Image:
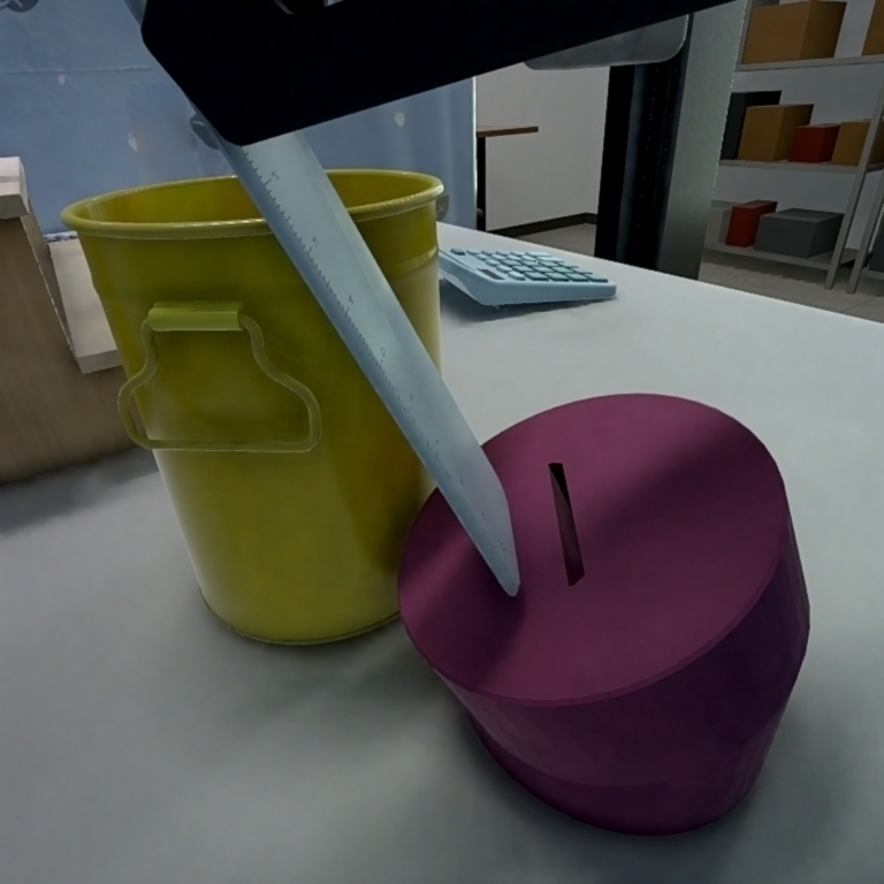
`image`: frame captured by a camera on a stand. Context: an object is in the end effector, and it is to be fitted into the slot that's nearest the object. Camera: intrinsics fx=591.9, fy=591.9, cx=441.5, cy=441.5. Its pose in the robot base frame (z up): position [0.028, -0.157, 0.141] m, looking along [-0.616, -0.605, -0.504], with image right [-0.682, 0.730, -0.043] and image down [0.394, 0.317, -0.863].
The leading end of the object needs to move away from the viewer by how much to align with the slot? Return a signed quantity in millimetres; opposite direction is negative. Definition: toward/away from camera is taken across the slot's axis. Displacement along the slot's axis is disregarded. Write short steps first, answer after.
Leading end at (512, 545), slot at (565, 515)
Gap along the axis ≈ 0.7 mm
Pushed straight in, it lands at (514, 547)
Its miss has a component of 3.8 px toward the viewer
Scale that way ≈ 3.04 px/mm
Offset = 3.8 / 3.04 = 1.2 mm
So: 1.2

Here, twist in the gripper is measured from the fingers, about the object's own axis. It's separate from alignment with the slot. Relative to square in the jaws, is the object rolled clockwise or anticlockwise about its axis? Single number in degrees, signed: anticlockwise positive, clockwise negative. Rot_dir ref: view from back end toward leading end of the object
-1

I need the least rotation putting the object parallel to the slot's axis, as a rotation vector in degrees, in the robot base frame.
[-1, 1, 0]

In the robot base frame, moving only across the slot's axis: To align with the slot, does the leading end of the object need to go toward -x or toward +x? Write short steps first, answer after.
Move to the right ≈ 13.9 mm, along [-0.74, 0.52, 0.42]
Move away from the viewer ≈ 1.2 mm, along [-0.58, -0.82, 0.00]
x: 13.9 × -0.74 + 1.2 × -0.58 = -11.0 mm
So: -x

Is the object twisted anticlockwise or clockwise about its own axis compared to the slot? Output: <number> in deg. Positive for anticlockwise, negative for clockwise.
4

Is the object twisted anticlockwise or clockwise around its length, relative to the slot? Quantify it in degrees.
4° anticlockwise

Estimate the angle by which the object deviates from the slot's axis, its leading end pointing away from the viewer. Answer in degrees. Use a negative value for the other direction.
-1

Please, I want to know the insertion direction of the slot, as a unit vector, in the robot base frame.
[-0.34, 0.24, -0.91]

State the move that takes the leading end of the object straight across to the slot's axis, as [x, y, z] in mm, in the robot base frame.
[-11.0, 6.2, 5.8]

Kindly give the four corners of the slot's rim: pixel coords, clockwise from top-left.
(548, 464), (562, 459), (586, 581), (568, 586)

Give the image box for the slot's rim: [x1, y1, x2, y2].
[548, 459, 586, 586]

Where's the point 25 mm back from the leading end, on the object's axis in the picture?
(466, 467)

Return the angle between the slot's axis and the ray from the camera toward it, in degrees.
47

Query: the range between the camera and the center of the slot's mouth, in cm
14.1 cm

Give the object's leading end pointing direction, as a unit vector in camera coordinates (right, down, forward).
[0.45, 0.74, 0.50]

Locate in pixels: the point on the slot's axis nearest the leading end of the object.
(563, 513)
